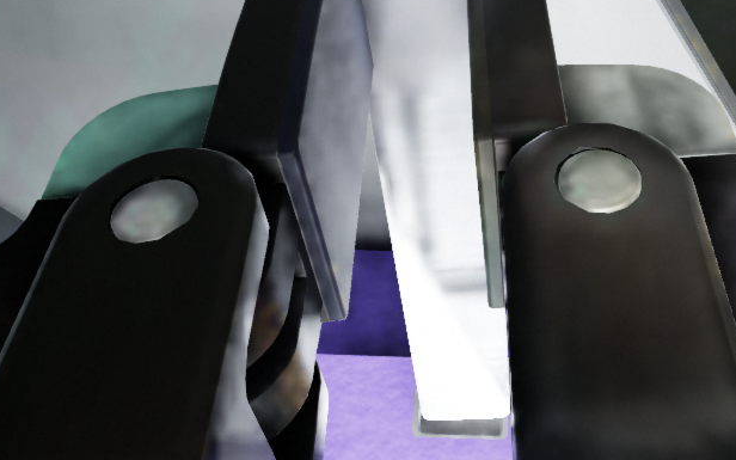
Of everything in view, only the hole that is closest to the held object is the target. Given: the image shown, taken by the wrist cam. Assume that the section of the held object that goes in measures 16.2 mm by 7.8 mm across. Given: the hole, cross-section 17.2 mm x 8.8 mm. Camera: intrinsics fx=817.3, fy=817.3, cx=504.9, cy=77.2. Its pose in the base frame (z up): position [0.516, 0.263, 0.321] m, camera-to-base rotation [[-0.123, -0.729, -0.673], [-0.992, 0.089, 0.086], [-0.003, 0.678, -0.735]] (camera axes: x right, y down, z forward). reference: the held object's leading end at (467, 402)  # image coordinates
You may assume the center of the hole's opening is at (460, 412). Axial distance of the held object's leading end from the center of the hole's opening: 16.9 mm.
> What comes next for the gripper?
Tilt the held object's tail end 4.4° to the right and 16.7° toward the bottom of the picture, pivoting on its leading end. Turn it 4.7° clockwise, as seen from its tail end. Move the held object 1.2 mm to the left and 1.9 mm toward the top of the picture. Then push it straight in.

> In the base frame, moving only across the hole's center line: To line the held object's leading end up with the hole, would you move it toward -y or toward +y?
+y

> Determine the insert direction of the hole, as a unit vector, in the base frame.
[-0.96, 0.17, -0.23]

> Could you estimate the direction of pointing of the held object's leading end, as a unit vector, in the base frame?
[-0.99, 0.10, 0.06]

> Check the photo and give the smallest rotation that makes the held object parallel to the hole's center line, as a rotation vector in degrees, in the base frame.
[-2, -17, -5]

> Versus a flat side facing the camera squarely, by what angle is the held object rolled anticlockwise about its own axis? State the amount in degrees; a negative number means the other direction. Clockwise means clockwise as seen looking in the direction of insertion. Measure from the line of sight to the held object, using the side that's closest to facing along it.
-3.8
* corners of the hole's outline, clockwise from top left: (420, 388), (503, 390), (502, 436), (417, 433)
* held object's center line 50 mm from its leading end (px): (449, 224)
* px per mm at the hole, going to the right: 4.9
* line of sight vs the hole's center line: 12.0°
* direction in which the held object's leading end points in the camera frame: [0.03, 0.78, 0.63]
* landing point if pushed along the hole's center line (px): (466, 422)
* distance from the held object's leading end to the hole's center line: 2.2 mm
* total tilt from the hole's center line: 17.3°
